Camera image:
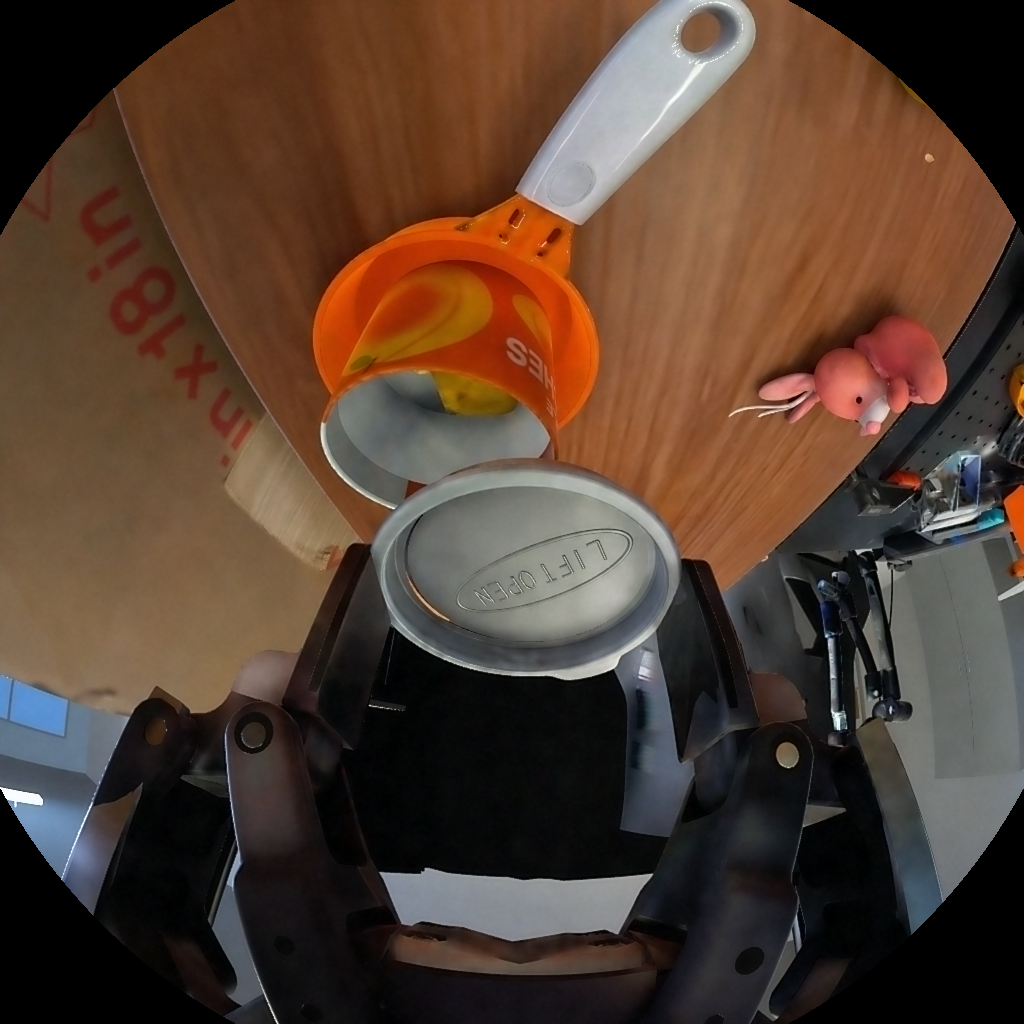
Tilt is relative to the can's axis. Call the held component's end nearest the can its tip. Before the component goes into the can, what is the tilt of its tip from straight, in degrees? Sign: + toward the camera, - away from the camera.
-21°

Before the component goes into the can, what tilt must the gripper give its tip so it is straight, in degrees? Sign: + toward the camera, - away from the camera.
+21°

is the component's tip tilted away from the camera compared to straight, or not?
yes

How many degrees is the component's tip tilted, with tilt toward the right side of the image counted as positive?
3°

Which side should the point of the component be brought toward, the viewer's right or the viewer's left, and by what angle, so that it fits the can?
The viewer's left, 3°

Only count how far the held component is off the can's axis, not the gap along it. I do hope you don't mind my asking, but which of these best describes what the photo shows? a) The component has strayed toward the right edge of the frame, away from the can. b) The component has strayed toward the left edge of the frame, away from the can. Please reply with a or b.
a
